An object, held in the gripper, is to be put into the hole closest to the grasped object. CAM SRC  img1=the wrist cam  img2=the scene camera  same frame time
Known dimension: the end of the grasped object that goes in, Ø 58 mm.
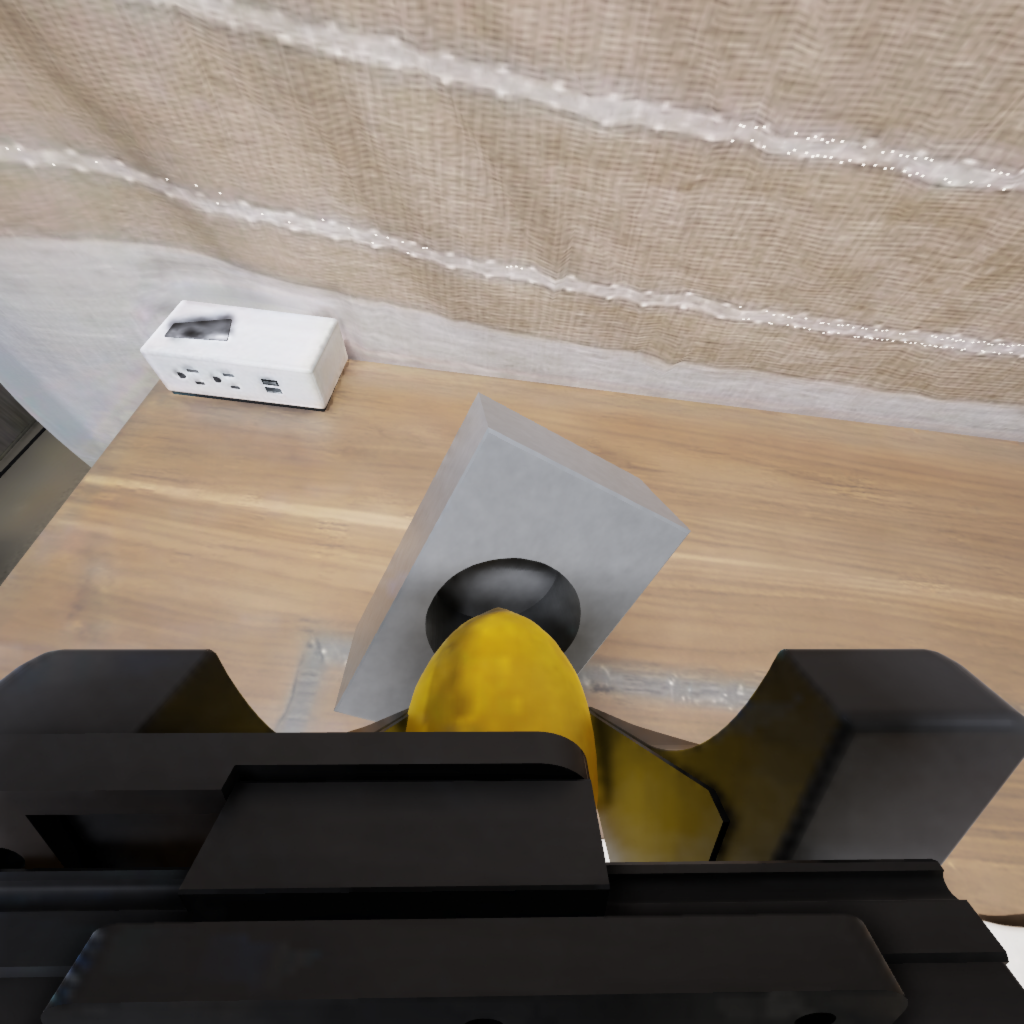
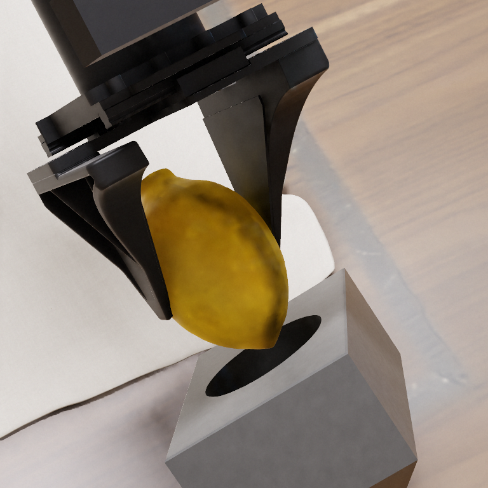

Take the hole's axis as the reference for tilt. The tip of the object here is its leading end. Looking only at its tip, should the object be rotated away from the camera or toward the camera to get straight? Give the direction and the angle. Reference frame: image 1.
Away from the camera, 22°
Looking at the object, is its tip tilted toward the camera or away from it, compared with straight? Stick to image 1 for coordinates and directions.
toward
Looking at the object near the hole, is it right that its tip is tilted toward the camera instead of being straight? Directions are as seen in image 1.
Yes
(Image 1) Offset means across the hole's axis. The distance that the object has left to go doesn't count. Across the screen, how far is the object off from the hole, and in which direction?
1 mm to the left
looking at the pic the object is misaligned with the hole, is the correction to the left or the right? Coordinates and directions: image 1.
to the right
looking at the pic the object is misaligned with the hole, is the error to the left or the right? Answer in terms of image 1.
to the left
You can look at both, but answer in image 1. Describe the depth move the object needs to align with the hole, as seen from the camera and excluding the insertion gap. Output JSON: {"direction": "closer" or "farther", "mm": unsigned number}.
{"direction": "farther", "mm": 10}
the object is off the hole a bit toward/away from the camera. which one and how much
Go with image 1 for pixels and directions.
toward, 10 mm
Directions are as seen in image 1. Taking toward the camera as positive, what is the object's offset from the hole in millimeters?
10 mm
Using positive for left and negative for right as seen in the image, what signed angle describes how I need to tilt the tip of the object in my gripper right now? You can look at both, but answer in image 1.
8°
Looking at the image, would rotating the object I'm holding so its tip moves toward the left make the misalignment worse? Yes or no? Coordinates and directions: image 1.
No
